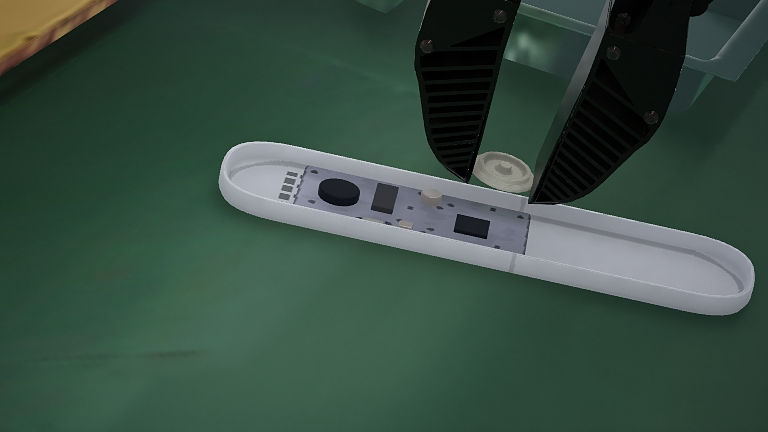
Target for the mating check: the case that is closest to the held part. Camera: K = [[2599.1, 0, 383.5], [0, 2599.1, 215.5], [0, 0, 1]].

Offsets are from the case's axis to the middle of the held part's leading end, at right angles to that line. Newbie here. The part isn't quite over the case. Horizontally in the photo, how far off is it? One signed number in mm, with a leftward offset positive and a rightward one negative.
-1.0 mm
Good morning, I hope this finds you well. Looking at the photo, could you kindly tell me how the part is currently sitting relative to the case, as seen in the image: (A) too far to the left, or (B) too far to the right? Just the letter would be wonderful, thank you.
B
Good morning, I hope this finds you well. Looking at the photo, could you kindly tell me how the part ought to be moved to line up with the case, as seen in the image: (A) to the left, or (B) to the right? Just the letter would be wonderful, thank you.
A
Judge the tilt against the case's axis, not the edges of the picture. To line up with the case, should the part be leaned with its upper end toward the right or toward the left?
Its upper end should be leaned toward the left.
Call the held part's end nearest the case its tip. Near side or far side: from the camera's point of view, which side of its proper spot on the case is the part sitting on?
Far side
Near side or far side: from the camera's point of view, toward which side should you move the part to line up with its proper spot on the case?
Near side
